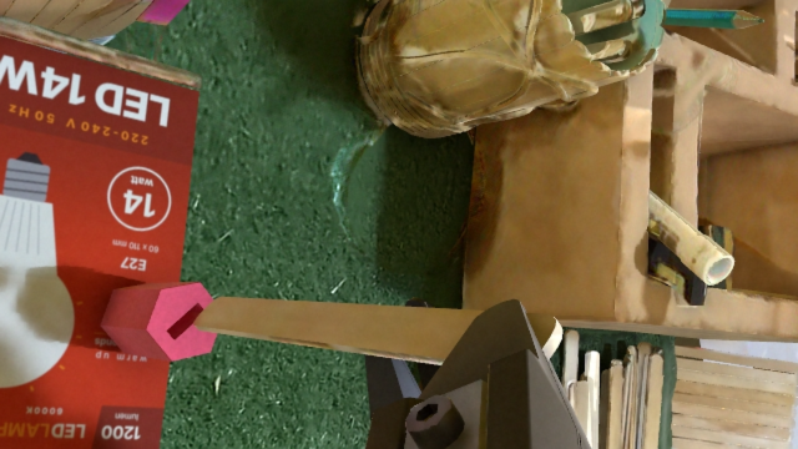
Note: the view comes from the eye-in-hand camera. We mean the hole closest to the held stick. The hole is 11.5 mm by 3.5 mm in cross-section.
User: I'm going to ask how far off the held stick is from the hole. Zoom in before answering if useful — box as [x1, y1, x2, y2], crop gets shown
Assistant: [120, 220, 290, 390]
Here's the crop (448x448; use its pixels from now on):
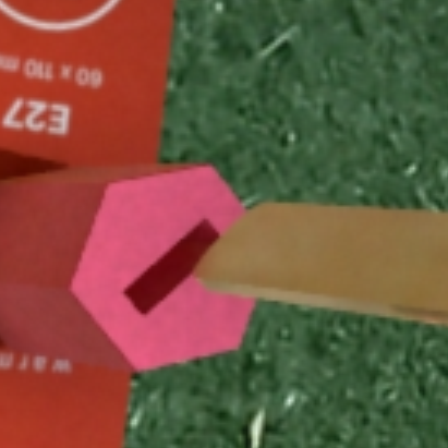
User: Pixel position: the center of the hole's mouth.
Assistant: [174, 266]
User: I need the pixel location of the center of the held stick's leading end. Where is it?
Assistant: [225, 245]
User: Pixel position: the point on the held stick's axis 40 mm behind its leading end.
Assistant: [413, 264]
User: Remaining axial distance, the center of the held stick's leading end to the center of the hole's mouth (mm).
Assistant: 17 mm
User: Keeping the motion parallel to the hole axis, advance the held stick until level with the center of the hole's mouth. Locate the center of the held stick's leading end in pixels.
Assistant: [160, 242]
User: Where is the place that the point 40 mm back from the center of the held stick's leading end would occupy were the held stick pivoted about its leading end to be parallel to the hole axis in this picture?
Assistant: [420, 254]
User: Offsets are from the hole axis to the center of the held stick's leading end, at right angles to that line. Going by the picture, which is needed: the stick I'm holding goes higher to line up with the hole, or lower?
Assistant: lower
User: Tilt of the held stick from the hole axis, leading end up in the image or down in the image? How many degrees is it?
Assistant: up, 1°
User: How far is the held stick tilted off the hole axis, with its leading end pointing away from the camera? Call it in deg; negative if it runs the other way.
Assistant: 1
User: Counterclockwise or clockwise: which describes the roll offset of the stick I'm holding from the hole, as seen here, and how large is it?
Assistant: Counterclockwise, 6°.
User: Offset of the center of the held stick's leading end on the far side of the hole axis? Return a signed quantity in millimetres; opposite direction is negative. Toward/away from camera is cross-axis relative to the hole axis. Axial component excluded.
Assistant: -2
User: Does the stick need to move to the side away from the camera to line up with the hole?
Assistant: Yes
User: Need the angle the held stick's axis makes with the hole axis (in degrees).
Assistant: 1°
